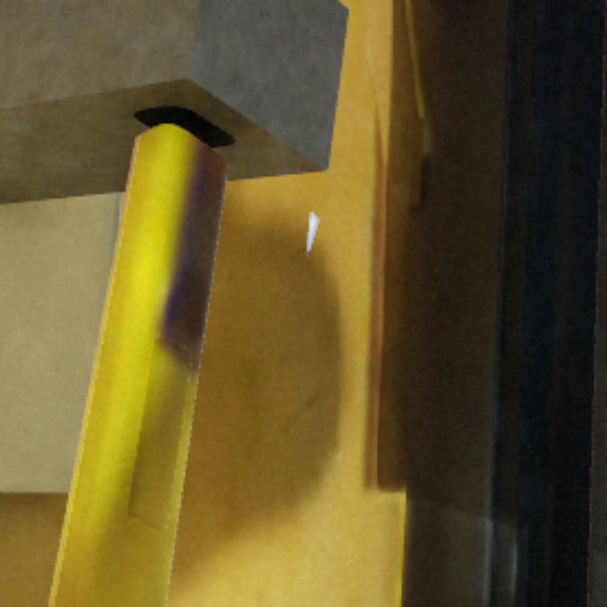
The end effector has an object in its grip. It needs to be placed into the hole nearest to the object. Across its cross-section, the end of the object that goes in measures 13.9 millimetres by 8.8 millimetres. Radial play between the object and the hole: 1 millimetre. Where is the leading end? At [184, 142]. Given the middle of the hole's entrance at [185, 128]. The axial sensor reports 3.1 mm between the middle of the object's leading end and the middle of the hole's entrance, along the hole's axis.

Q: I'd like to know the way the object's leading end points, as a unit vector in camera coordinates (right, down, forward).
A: [0.13, -0.88, 0.47]

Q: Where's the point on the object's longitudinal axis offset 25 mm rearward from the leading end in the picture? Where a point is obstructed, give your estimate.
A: [159, 289]

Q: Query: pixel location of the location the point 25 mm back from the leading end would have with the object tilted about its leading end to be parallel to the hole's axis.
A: [158, 305]

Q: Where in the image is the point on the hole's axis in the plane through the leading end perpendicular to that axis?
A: [182, 148]

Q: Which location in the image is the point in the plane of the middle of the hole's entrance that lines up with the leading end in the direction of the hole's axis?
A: [187, 122]

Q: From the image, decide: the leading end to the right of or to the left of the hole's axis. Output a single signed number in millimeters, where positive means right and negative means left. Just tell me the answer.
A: 0

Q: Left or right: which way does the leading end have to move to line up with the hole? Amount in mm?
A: 0 mm

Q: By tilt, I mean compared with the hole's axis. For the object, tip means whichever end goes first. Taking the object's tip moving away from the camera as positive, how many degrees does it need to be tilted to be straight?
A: -15.1°

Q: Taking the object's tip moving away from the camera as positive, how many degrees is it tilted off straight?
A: 15.1°

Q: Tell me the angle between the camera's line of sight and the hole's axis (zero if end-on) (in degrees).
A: 69.2

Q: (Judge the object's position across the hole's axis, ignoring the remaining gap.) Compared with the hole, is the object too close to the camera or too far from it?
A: Too close

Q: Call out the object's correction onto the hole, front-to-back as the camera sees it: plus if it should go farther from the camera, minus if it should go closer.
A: +2 mm

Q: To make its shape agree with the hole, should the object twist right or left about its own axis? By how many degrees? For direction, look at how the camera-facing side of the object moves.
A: 10.9° right

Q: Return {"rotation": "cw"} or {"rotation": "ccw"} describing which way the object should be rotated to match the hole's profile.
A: {"rotation": "cw"}
